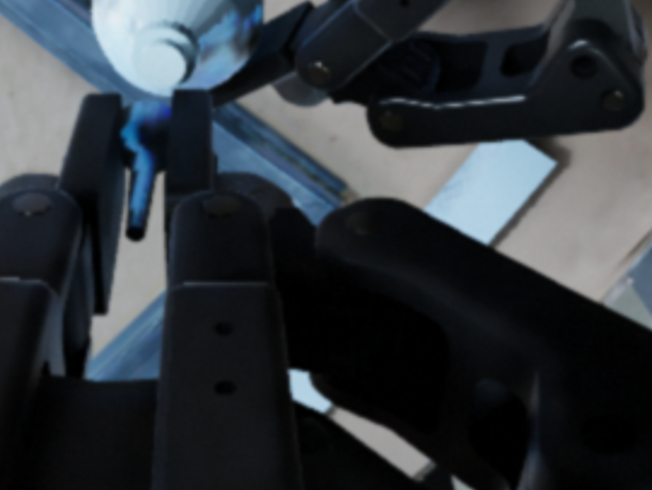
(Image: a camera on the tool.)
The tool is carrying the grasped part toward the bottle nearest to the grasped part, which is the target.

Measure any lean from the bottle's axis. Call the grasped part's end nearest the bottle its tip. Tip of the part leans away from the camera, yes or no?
No
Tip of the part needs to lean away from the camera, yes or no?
Yes
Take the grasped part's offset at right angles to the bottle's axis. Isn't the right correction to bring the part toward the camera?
Yes
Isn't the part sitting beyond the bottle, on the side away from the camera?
Yes
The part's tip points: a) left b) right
a
